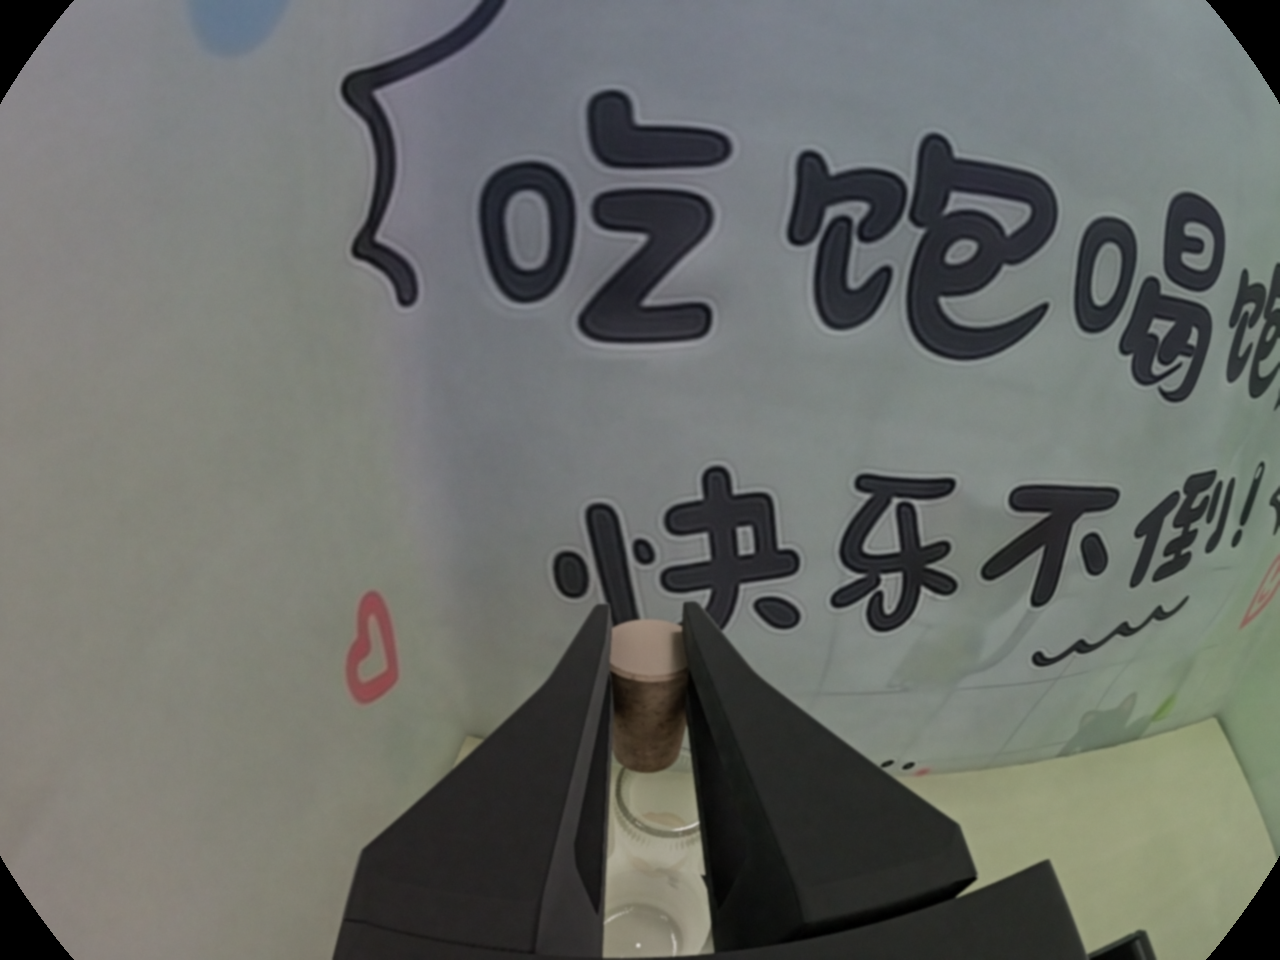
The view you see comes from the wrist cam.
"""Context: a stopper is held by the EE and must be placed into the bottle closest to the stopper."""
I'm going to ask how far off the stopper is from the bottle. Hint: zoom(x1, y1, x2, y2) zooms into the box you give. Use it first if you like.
zoom(520, 610, 790, 880)
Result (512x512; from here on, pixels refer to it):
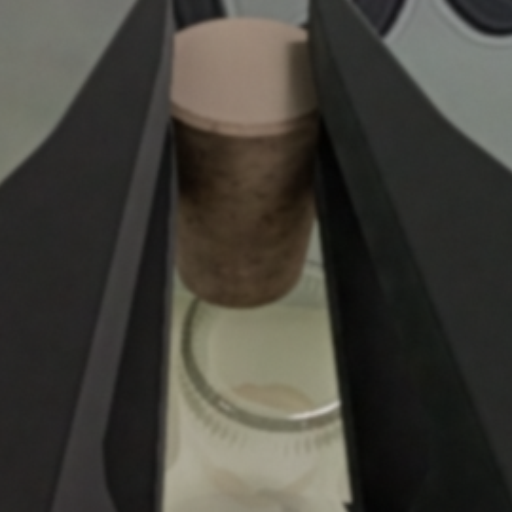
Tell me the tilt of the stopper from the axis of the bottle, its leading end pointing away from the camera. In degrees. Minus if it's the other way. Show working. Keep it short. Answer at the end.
Leading end at (239, 267)
30 mm back along its center line: (246, 90)
If it were straight, that would be at (249, 136)
The difference has a component of 49.7 px farther from the camera
At about 6.9 px/mm, that's 49.7 / 6.9 = 7.2 mm
Its back end leans asin(7.2 / 30) = 14° that way, so its leading end points closer to the camera
Answer: -14
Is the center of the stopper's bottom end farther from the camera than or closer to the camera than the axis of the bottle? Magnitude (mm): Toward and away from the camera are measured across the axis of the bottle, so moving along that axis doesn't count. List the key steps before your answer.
Leading end at (239, 267), bottle at (285, 336)
Gap along the axis ≈ 6.6 mm
Pushed straight in, it lands at (237, 289)
Its miss has a component of 41.6 px farther from the camera
Scale that way ≈ 6.32 px/mm
Offset = 41.6 / 6.32 = 6.6 mm
Answer: 6.6 mm farther
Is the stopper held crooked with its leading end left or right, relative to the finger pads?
Left
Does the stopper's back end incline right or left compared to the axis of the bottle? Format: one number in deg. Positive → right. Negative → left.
-2
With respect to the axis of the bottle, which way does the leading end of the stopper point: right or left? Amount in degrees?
2 deg right
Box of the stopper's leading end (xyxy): [175, 224, 303, 313]
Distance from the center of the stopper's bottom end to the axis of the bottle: 9.7 mm
